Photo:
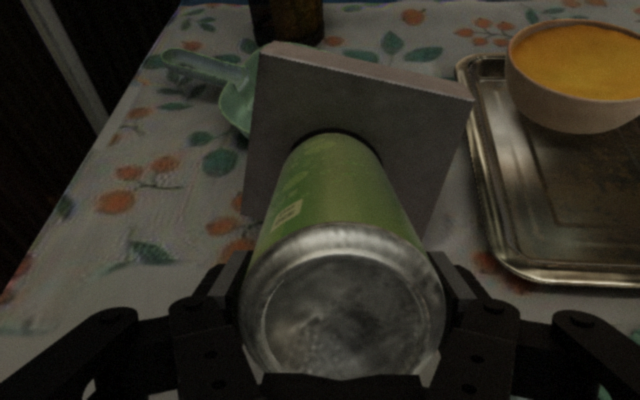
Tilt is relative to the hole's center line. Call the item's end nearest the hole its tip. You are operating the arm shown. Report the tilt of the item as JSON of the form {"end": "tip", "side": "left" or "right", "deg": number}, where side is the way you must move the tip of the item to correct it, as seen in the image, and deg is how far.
{"end": "tip", "side": "right", "deg": 3.9}
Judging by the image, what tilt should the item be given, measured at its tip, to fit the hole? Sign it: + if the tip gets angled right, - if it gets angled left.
3.9°
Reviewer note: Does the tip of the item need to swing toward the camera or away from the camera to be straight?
The tip needs to swing 11.0° toward the camera.
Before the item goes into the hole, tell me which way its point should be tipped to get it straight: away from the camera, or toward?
Toward
